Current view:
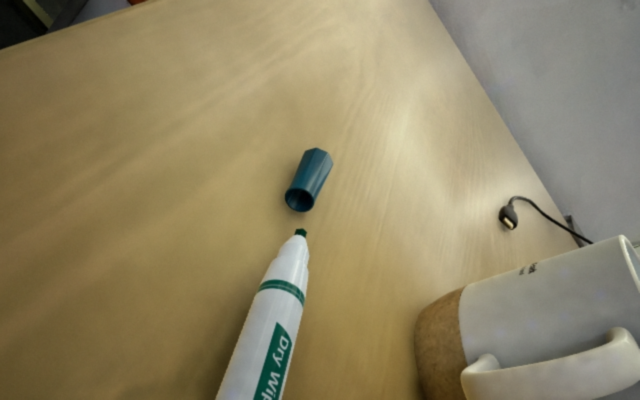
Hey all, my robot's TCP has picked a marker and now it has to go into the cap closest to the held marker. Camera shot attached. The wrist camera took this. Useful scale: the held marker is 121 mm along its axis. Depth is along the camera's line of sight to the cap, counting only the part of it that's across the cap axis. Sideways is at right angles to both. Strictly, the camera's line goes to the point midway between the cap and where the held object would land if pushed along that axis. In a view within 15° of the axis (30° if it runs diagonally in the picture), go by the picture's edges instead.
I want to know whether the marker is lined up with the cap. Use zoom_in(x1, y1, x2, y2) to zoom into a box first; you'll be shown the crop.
zoom_in(240, 190, 380, 330)
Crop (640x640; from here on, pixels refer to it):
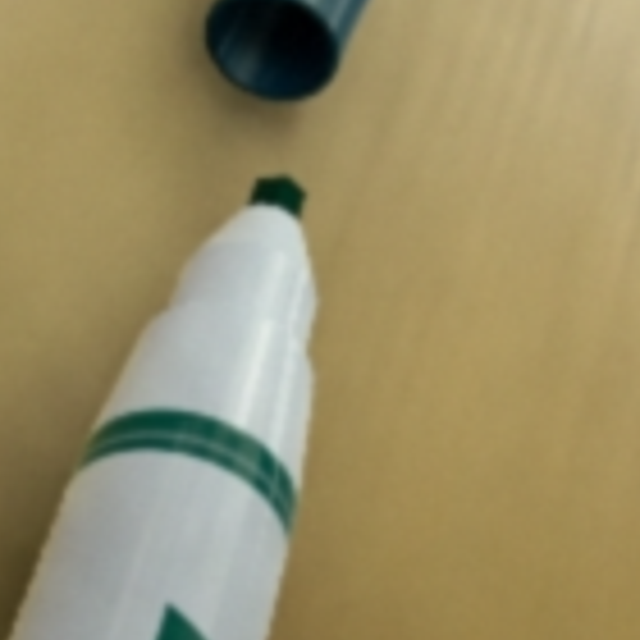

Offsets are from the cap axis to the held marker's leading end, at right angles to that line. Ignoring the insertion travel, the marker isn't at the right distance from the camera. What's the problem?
It's too close to the camera.

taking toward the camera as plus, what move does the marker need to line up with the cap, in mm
-3.6 mm

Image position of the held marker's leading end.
(277, 181)

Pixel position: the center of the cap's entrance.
(271, 45)

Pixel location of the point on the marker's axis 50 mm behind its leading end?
(139, 616)

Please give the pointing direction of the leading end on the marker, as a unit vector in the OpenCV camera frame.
[0.17, -0.60, 0.78]

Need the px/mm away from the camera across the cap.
7.5

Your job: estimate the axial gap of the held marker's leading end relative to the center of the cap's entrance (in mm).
21.7 mm

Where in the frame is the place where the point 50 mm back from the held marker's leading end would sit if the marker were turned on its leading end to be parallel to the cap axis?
(94, 605)

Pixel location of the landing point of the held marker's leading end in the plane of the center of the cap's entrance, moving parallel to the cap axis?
(335, 45)

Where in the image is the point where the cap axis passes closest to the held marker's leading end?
(208, 180)
